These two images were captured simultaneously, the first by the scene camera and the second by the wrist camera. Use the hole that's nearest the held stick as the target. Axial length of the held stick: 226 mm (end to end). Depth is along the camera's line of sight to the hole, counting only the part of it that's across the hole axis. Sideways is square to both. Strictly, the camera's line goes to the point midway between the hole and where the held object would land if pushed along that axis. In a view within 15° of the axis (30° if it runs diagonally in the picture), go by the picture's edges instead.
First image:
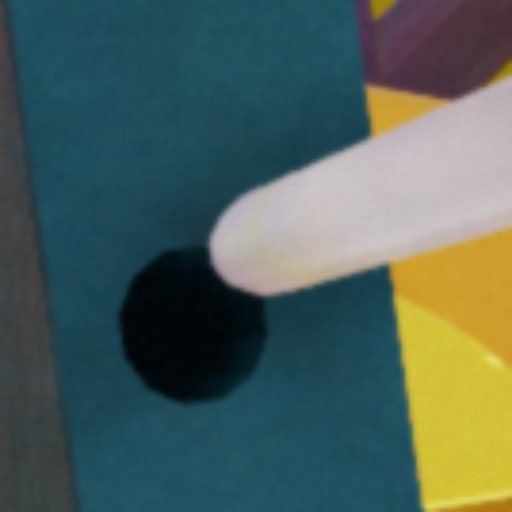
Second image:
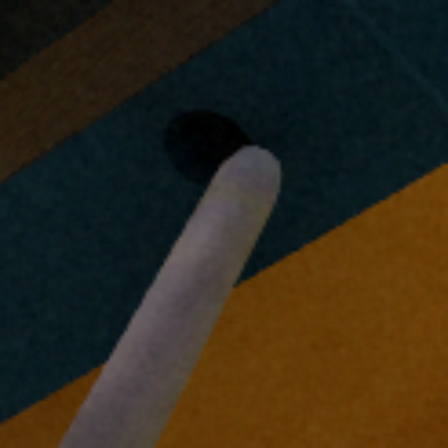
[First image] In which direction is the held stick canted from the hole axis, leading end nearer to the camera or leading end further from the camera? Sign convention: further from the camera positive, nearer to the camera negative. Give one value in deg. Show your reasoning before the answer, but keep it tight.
Leading end at x=242, y=252
20 mm back along its center line: x=408, y=191
If it were straight, that would be at x=431, y=229
The difference has a component of 18.2 px nearer to the camera
At about 21.36 px/mm, that's 18.2 / 21.36 = 0.9 mm
Its tail end leans asin(0.9 / 20) = 3° that way, so its leading end points further from the camera
=> 3
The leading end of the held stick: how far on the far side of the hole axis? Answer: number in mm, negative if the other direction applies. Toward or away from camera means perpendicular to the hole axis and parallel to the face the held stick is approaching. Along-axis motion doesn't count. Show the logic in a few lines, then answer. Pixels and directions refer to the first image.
The first image: leading end at x=242, y=252, hole at x=194, y=325
The second image: leading end at x=259, y=162, hole at x=209, y=150
Let g be the gap along the axis, d the offset away from the first image's camera, and s the offset downward in the first image
s ≈ -3.3 mm
In the first image it looks 2.5 mm out along the axis: 0.38 g + 0.92 d + 0.03 s = 2.5
In the second image it looks -1.1 mm out along the axis: 0.65 g + 0.32 d + 0.69 s = -1.1
Solving: g = 0.5 mm, d = 2.6 mm
=> 2.6
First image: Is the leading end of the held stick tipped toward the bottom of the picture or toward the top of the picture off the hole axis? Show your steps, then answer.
Leading end at x=242, y=252
20 mm back along its center line: x=408, y=191
If it were straight, that would be at x=431, y=229
The difference has a component of 40.1 px toward the top of the picture
At about 23.7 px/mm, that's 40.1 / 23.7 = 1.7 mm
Its tail end leans asin(1.7 / 20) = 5° that way, so its leading end points toward the bottom of the picture
=> down
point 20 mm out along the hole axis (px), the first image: x=377, y=312
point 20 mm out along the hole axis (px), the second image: x=122, y=307
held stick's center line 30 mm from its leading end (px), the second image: x=142, y=381
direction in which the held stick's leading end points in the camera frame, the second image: [0.34, -0.40, 0.85]
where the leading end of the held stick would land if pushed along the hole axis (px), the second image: x=261, y=158
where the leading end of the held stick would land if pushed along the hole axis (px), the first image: x=238, y=252
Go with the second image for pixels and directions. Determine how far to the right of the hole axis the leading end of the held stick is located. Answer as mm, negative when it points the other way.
3.8
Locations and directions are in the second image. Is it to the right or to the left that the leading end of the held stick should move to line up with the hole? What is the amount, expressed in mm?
left, 3.8 mm
